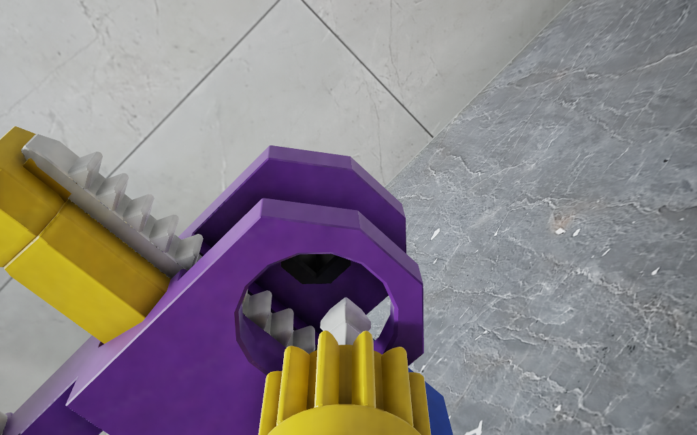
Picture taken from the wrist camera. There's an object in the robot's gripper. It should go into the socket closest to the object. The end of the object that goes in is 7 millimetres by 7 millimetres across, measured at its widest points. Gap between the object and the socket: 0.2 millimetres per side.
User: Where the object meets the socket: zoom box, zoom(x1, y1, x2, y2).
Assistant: zoom(240, 205, 470, 435)
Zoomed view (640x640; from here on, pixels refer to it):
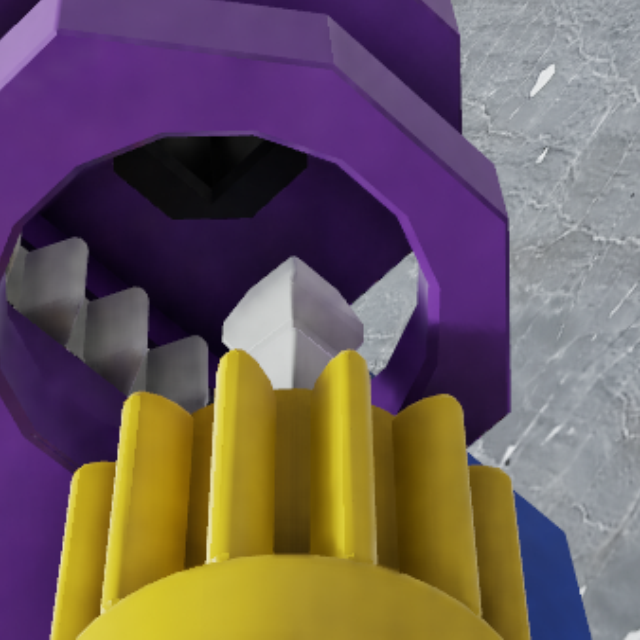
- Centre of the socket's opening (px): [209, 132]
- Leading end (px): [293, 289]
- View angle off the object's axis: 37°
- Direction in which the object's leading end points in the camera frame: [0.00, -0.51, 0.86]
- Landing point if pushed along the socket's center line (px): [281, 154]
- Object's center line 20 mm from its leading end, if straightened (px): [309, 464]
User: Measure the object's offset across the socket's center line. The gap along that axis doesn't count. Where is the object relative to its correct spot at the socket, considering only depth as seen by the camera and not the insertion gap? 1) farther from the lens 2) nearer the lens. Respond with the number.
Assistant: 1
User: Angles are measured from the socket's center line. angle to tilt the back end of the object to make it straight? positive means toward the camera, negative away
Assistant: +5°
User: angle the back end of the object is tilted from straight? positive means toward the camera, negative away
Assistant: -5°
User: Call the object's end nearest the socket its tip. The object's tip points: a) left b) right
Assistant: b
